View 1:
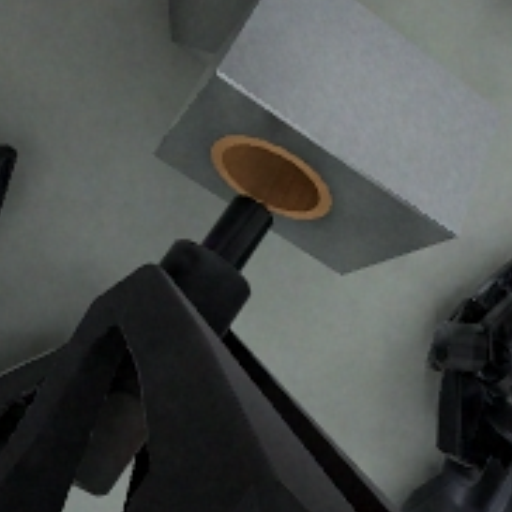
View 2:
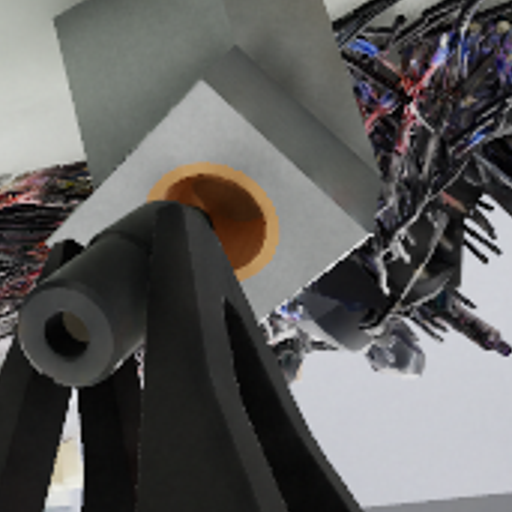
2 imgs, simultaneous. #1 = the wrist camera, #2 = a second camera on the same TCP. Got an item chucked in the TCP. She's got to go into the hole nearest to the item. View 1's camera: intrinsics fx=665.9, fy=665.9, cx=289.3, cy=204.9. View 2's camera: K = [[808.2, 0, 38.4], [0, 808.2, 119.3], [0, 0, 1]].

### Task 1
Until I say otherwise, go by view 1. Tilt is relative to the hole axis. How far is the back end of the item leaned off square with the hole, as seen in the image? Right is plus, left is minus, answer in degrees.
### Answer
-7°
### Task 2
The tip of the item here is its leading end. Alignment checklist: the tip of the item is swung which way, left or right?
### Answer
right
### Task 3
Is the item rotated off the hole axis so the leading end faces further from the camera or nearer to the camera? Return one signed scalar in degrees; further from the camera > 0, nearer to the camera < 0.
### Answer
-6
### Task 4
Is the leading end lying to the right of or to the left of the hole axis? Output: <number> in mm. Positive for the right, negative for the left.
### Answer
0
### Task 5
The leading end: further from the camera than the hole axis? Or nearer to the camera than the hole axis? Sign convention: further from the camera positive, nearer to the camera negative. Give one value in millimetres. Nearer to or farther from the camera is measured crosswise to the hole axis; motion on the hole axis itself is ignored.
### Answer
+3
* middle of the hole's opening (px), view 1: (270, 180)
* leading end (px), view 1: (255, 207)
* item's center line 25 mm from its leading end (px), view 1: (180, 314)
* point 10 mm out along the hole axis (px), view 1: (248, 221)
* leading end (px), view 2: (190, 227)
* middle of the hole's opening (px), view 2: (209, 224)
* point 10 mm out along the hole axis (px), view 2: (196, 245)
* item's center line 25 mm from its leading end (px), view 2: (147, 265)
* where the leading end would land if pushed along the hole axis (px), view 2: (198, 216)
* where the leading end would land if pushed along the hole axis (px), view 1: (267, 184)
